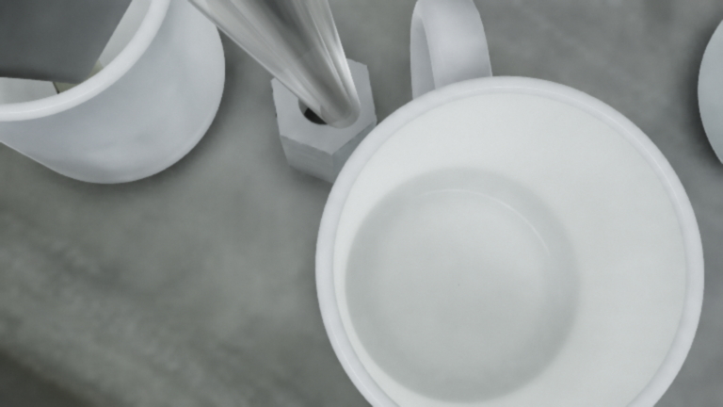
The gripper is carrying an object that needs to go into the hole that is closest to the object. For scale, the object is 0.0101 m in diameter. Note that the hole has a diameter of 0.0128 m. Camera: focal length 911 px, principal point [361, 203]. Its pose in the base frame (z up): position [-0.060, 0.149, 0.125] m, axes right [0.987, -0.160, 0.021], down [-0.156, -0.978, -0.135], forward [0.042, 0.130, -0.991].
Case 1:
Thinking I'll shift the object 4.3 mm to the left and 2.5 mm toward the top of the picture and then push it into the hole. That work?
No. Tilt the object's rear end 2° to the right and 10° toward the top of the picture, pivoting on its bottom. Then make that move, and guide it straight in.
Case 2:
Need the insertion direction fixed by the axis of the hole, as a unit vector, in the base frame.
[0.00, 0.00, -1.00]
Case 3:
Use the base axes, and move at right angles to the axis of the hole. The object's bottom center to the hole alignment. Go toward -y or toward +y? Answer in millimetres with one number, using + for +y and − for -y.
3.1
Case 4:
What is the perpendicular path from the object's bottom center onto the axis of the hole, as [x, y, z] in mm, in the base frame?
[-3.8, 3.1, 0.0]
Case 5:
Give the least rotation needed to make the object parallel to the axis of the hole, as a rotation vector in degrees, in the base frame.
[-9, 4, 0]
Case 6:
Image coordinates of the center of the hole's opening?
[323, 99]
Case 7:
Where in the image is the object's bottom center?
[340, 108]
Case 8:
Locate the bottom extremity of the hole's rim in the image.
[323, 124]
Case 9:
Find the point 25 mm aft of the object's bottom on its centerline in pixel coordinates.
[335, 100]
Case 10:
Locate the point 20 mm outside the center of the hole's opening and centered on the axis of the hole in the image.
[321, 78]
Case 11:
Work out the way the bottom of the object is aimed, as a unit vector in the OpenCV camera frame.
[0.02, -0.03, 1.00]
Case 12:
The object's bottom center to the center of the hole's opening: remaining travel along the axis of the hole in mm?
Hard to tell when looking along the axis: about 0 to 6 mm. A side view would settle it.
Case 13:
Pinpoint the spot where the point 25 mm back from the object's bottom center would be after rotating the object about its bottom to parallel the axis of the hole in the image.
[340, 81]
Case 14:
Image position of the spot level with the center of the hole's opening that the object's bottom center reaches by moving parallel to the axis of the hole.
[340, 109]
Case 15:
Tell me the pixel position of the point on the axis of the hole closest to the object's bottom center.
[323, 98]
